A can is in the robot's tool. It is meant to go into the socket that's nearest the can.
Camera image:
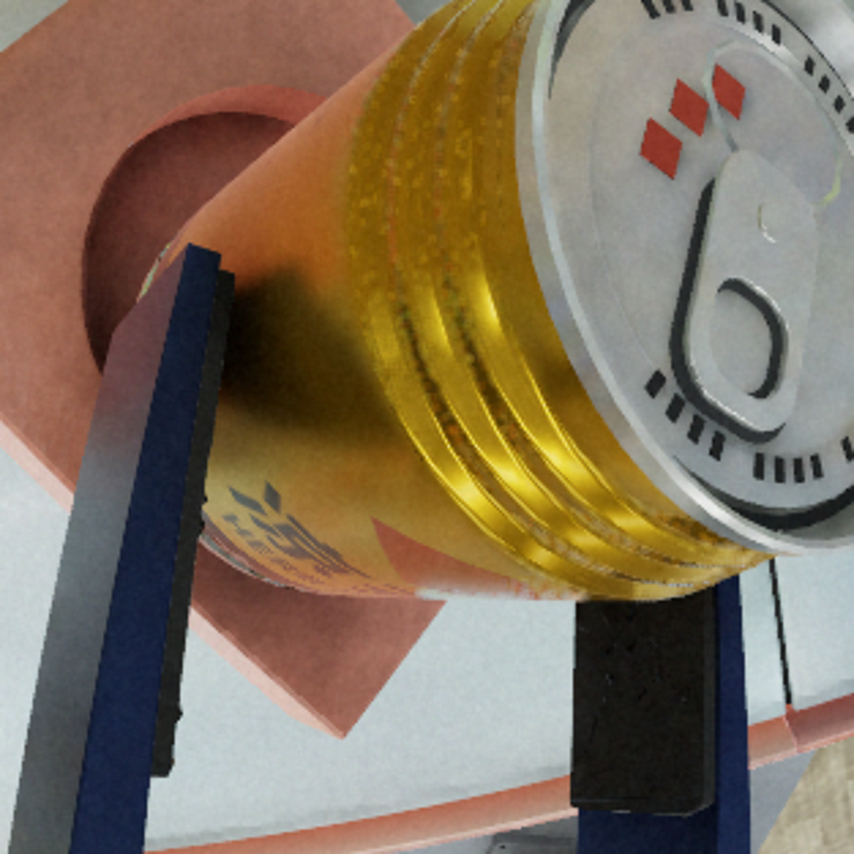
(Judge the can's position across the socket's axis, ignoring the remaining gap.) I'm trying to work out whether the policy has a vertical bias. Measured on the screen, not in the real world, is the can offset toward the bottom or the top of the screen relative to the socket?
Bottom

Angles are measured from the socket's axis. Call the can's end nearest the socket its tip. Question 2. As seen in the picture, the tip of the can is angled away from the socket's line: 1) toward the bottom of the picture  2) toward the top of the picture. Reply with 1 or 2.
1

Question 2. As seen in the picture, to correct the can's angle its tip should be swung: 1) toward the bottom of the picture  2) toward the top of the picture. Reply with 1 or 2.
2
